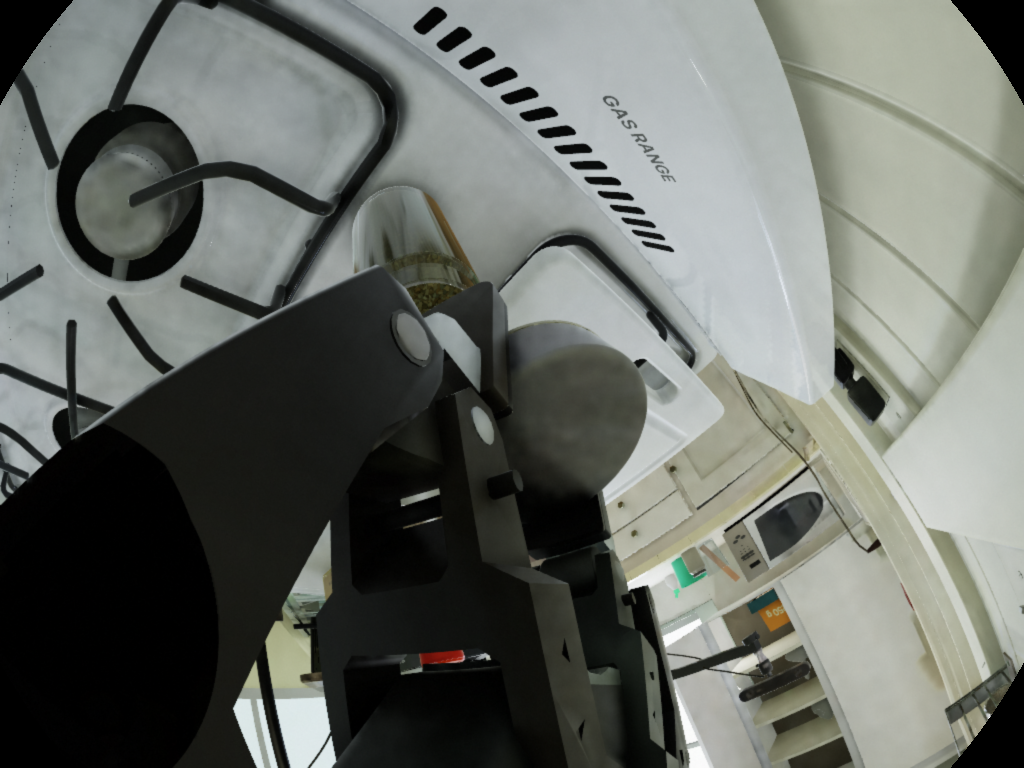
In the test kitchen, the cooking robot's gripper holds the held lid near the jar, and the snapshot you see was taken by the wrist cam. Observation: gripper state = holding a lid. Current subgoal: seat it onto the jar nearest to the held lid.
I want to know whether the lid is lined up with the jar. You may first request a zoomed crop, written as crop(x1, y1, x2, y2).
crop(230, 150, 690, 610)
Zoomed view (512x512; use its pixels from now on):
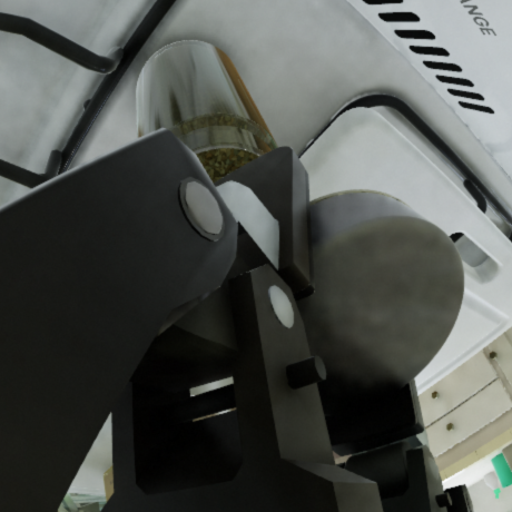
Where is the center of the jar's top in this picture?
(219, 205)
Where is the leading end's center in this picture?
(339, 293)
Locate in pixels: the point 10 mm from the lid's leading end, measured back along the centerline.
(363, 320)
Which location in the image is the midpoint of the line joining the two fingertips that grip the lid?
(313, 252)
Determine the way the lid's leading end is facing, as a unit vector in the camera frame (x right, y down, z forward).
[-0.40, -0.46, 0.79]
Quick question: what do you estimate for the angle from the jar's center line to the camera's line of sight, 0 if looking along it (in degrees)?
40 deg
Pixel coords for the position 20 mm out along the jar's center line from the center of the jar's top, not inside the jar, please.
(234, 254)
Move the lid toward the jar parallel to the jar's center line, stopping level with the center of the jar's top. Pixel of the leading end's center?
(278, 168)
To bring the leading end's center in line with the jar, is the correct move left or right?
left
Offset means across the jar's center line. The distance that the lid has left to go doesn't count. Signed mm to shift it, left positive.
18.9 mm
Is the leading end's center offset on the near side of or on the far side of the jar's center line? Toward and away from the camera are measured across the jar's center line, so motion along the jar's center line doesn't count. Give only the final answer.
near side
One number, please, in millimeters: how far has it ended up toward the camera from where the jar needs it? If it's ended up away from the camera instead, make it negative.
+4.4 mm
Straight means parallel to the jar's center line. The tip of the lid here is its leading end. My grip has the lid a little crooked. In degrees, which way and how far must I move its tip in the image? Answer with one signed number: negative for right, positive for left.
-8°
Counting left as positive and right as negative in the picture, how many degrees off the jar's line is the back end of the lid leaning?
-8°
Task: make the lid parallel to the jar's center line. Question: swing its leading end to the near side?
yes
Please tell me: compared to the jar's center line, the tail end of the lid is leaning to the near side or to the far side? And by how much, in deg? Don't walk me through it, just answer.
near side, 15 deg
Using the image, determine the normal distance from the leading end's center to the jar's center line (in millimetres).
19.5 mm
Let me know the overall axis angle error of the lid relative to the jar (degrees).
17 deg
